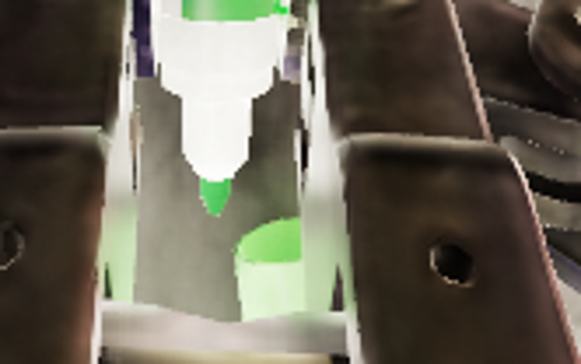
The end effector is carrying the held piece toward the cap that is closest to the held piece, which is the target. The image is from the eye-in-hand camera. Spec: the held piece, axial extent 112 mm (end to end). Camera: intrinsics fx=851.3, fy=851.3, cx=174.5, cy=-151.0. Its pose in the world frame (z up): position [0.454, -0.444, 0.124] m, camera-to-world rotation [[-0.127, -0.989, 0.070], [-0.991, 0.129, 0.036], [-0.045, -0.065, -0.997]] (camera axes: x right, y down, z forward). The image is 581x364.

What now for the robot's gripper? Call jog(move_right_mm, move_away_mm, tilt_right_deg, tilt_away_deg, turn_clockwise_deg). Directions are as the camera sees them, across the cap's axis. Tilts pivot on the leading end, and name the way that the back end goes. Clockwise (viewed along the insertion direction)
jog(9.1, -3.8, -12, 9, 0)
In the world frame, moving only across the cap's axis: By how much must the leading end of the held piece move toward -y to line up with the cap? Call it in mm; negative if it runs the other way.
9.2
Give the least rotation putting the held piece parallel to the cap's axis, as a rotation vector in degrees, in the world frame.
[-1, 8, 13]
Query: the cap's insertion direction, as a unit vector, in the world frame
[-1.00, -0.08, 0.00]
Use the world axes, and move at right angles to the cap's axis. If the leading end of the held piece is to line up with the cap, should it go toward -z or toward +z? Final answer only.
+z
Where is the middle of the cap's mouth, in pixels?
x=287, y=239
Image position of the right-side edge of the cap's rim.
x=336, y=228
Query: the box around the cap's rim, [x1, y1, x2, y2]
[238, 218, 337, 262]
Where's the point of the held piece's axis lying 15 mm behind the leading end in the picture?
x=216, y=110
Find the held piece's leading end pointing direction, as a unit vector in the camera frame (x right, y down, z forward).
[0.00, 1.00, 0.08]
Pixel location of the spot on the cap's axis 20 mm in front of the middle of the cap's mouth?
x=256, y=94
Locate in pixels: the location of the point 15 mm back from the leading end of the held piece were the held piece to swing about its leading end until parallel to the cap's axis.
x=193, y=107
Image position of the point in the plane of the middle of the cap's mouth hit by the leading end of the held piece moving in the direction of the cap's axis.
x=221, y=242
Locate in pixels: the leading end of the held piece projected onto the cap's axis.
x=280, y=208
